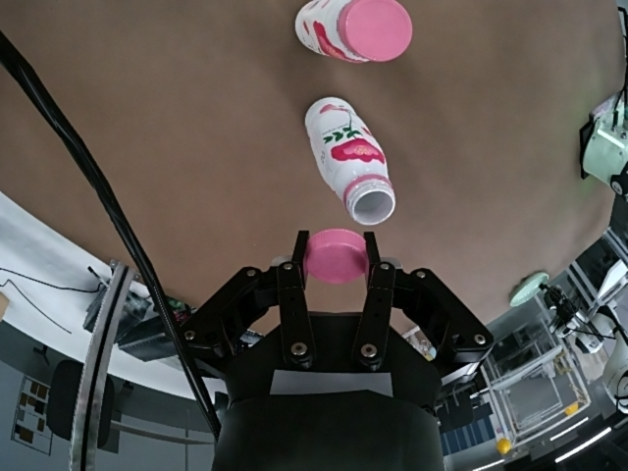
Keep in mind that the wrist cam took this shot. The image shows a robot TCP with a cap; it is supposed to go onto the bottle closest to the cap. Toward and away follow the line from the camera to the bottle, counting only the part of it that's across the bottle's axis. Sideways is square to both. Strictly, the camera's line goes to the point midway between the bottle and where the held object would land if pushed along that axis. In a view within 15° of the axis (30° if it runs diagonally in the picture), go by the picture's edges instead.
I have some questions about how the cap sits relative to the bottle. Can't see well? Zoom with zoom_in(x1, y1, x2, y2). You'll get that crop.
zoom_in(230, 100, 450, 320)
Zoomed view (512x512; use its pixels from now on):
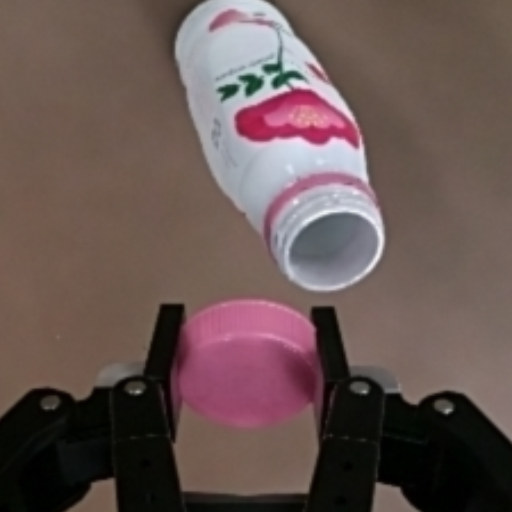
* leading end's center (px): (248, 353)
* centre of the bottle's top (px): (334, 251)
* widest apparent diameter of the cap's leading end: 147 px
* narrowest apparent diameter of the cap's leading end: 100 px
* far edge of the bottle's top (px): (344, 288)
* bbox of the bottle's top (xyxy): [282, 206, 384, 292]
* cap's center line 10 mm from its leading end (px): (248, 380)
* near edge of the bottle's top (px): (322, 210)
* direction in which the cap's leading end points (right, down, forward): [0.06, -0.70, 0.71]
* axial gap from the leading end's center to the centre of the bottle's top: 35.8 mm
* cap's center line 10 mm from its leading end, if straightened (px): (255, 380)
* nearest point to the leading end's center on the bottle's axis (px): (369, 328)

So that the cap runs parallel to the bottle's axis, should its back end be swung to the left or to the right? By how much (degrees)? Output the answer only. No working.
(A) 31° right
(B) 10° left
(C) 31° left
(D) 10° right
D
